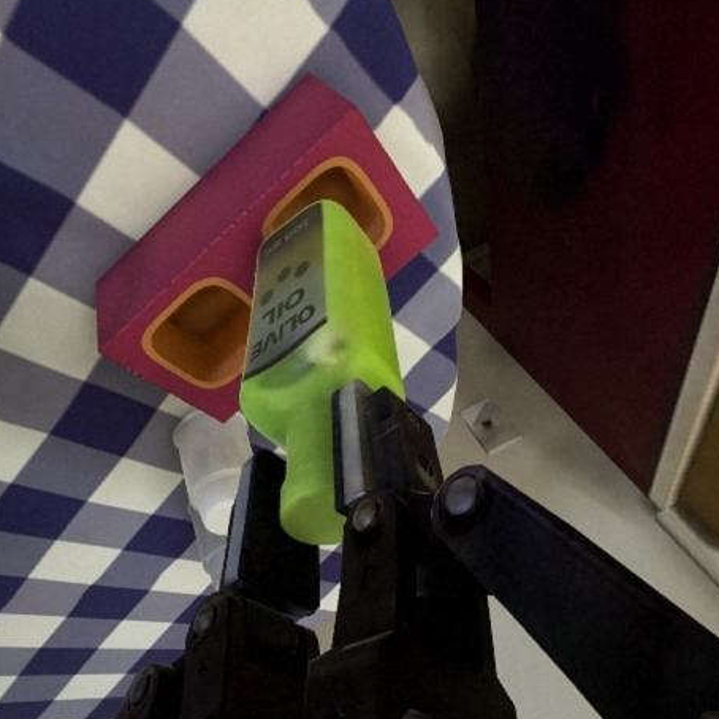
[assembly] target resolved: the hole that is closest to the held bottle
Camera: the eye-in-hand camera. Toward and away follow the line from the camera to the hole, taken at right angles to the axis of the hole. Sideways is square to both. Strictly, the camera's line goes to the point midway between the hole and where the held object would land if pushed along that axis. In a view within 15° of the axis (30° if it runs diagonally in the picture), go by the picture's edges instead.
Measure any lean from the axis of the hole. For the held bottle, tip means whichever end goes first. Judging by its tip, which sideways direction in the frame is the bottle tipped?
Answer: Right
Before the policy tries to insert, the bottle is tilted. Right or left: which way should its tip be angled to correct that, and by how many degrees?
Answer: Left, 13 degrees
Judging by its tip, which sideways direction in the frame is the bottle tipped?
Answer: Right
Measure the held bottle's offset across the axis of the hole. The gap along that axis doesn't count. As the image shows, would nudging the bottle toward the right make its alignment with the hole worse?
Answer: No
